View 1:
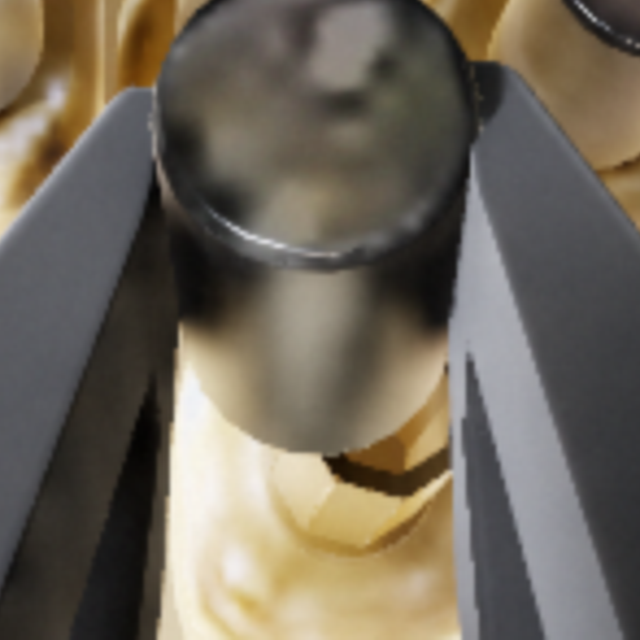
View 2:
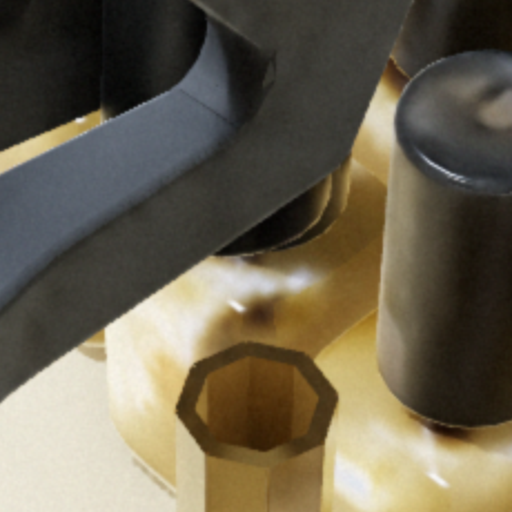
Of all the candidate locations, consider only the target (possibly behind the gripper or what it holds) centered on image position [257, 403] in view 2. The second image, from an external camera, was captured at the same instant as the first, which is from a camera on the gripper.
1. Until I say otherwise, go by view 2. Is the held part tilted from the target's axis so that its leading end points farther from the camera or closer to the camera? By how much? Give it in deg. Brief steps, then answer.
Leading end at (215,192)
10 mm back along its center line: (221,70)
If it were straight, that would be at (215,85)
The difference has a component of 16.7 px farther from the camera
At about 10.68 px/mm, that's 16.7 / 10.68 = 1.6 mm
Its top leans asin(1.6 / 10) = 9° that way, so its leading end points closer to the camera
Answer: Closer, 9 degrees

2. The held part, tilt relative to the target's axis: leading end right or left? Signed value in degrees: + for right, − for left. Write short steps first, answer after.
Leading end at (215,192)
10 mm back along its center line: (221,70)
If it were straight, that would be at (215,85)
The difference has a component of 5.6 px right
At about 15.24 px/mm, that's 5.6 / 15.24 = 0.4 mm
Its top leans asin(0.4 / 10) = 2° that way, so its leading end points left
Answer: -2

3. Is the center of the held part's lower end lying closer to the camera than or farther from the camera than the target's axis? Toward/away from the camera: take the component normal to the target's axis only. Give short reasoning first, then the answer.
Leading end at (215,192), target at (257,403)
Gap along the axis ≈ 16.3 mm
Pushed straight on, it lands at (215,345)
Its miss has a component of 57.6 px farther from the camera
Scale that way ≈ 10.57 px/mm
Offset = 57.6 / 10.57 = 5.4 mm
Answer: Farther
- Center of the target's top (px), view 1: (388,400)
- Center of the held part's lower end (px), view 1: (316,321)
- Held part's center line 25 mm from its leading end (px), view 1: (316,141)
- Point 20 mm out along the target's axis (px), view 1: (429,337)
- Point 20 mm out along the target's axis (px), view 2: (261,212)
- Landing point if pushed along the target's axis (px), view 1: (295,374)
